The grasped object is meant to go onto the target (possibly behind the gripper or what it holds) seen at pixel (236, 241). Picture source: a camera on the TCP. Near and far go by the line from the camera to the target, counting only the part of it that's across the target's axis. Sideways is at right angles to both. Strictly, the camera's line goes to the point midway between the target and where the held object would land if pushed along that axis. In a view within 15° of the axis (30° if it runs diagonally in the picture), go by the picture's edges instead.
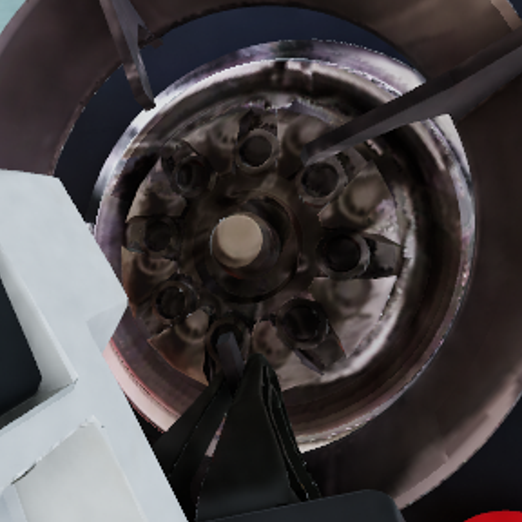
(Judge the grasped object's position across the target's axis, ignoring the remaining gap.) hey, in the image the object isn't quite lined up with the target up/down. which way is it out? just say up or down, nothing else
up

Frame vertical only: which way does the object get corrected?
Toward the bottom

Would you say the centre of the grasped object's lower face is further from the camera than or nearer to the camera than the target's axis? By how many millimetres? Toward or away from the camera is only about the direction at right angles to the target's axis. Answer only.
Further, 3.5 mm

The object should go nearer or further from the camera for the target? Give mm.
Nearer, 3.5 mm.
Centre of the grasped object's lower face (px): (225, 230)
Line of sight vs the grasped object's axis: 21.9°
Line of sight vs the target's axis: 21.5°
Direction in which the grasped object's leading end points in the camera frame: [0.36, 0.06, 0.93]
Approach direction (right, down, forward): [0.35, 0.13, 0.93]
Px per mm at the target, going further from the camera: 1.9
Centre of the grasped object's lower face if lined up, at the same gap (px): (229, 237)
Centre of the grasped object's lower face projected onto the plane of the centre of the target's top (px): (232, 234)
